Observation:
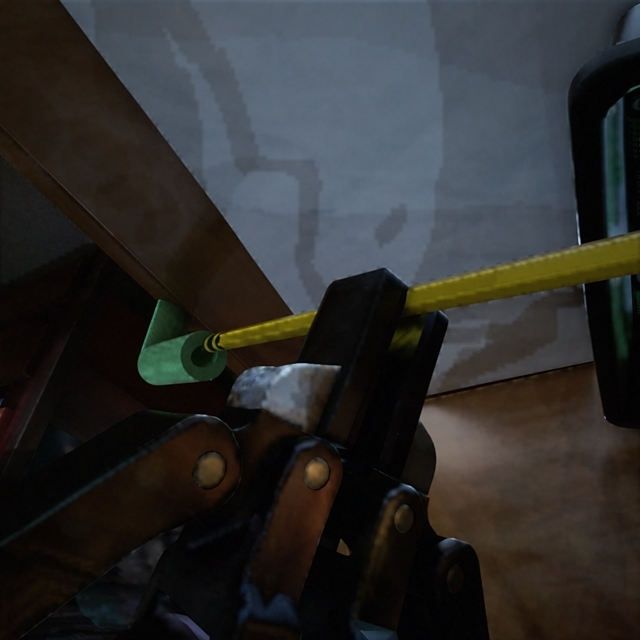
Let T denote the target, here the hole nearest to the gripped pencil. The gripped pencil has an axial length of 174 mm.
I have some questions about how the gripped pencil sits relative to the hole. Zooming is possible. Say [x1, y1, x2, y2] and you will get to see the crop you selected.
[170, 300, 270, 400]
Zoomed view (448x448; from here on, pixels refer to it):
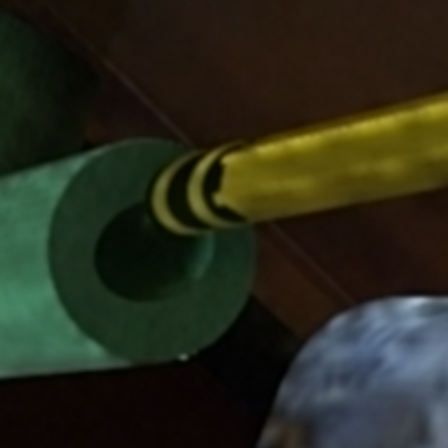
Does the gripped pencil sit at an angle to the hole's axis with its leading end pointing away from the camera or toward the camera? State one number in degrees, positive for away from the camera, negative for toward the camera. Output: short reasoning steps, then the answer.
If it were straight, the gripped pencil would be seen about 24° from end-on
It's seen about 25° from end-on
Its tail end leans 25 - 24 = 1° away from the camera, so its leading end points toward the camera
=> -1
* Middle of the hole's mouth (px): (154, 250)
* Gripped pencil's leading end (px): (185, 198)
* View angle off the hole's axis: 23°
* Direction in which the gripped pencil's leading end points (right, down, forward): [-0.59, 0.13, 0.79]
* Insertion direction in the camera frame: [-0.57, 0.13, 0.81]
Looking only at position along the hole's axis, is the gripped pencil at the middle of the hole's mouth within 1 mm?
No
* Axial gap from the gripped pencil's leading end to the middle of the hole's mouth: 7.6 mm
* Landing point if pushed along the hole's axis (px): (148, 207)
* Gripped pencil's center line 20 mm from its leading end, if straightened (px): (294, 174)
